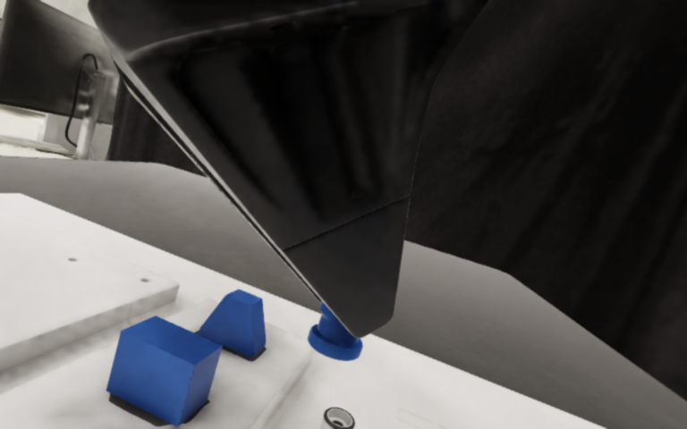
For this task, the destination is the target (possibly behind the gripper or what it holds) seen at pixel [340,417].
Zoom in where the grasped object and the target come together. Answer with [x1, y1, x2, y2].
[210, 259, 380, 429]
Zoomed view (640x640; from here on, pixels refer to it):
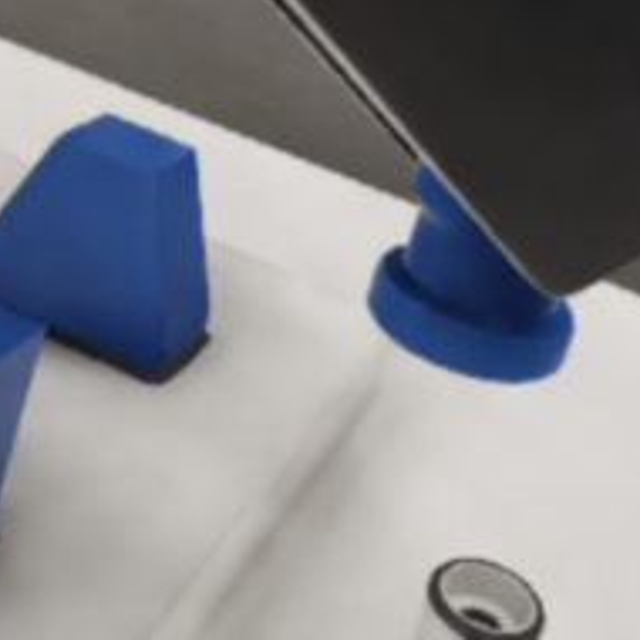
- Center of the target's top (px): x=488, y=596
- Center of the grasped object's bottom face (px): x=464, y=332
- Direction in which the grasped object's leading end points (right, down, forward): [-0.30, 0.95, 0.06]
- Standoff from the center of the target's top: 16.1 mm
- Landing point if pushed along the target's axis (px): x=396, y=540
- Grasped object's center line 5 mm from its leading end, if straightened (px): x=485, y=265
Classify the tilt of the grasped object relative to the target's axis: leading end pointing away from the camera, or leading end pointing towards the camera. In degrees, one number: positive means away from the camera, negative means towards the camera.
-3
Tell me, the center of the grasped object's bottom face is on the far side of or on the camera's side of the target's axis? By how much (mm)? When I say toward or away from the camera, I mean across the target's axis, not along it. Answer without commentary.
2.0 mm to the far side
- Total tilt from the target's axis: 3 deg
